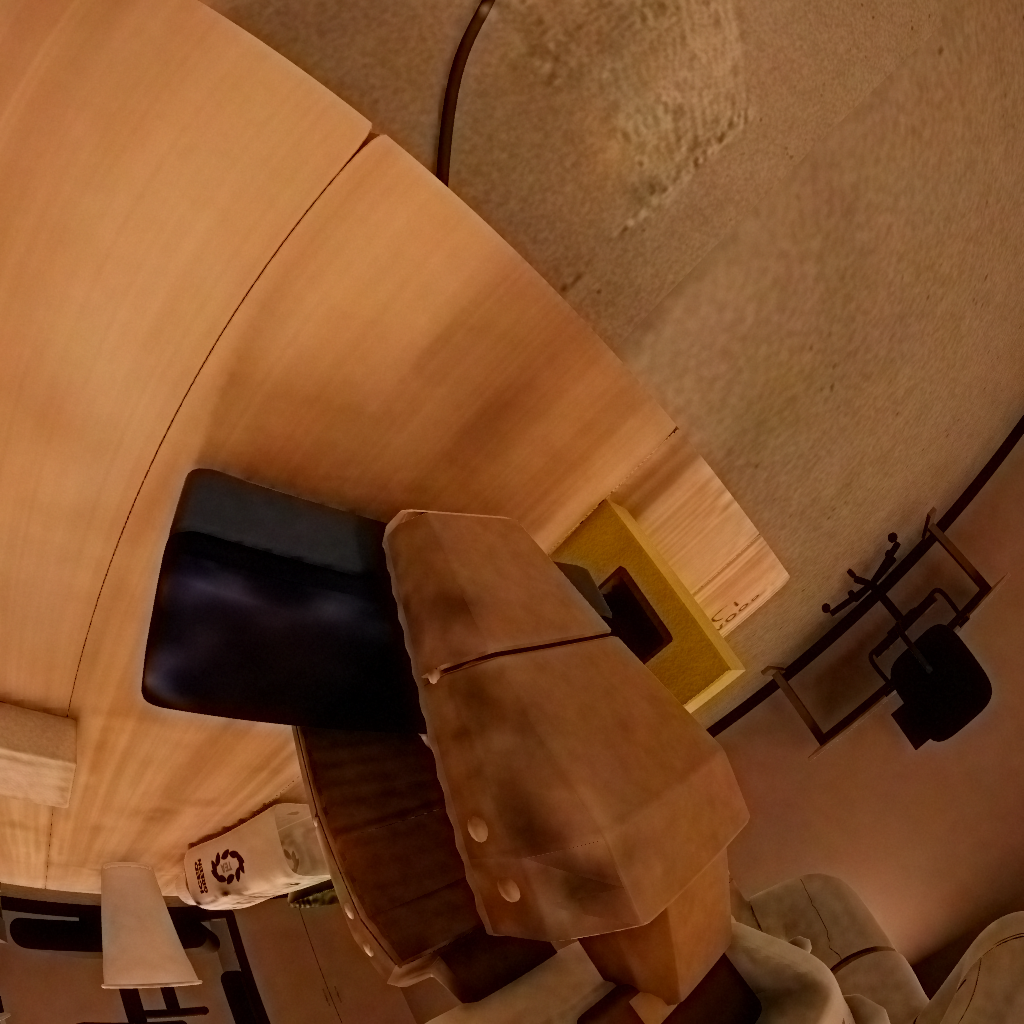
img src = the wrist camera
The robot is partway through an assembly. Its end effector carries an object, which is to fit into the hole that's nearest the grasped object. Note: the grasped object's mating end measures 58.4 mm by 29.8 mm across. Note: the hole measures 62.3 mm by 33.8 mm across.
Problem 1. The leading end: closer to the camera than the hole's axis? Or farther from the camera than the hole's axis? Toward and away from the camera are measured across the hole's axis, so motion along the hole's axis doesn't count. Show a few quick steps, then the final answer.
Leading end at (558, 655), hole at (584, 655)
Gap along the axis ≈ 28.9 mm
Pushed straight in, it lands at (603, 658)
Its miss has a component of 19.2 px closer to the camera
Scale that way ≈ 2.15 px/mm
Offset = 19.2 / 2.15 = 8.9 mm
Final answer: Closer

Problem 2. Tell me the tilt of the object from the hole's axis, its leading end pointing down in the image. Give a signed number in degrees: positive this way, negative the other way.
1

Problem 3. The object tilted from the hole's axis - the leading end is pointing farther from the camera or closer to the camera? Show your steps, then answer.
Leading end at (558, 655)
50 mm back along its center line: (425, 640)
If it were straight, that would be at (446, 645)
The difference has a component of 24.1 px farther from the camera
At about 2.3 px/mm, that's 24.1 / 2.3 = 10.5 mm
Its tail end leans asin(10.5 / 50) = 12° that way, so its leading end points closer to the camera
Final answer: Closer
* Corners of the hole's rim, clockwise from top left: (516, 665), (618, 572), (665, 641), (549, 732)
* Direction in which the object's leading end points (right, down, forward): [0.81, 0.24, 0.54]
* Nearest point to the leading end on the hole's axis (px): (537, 652)
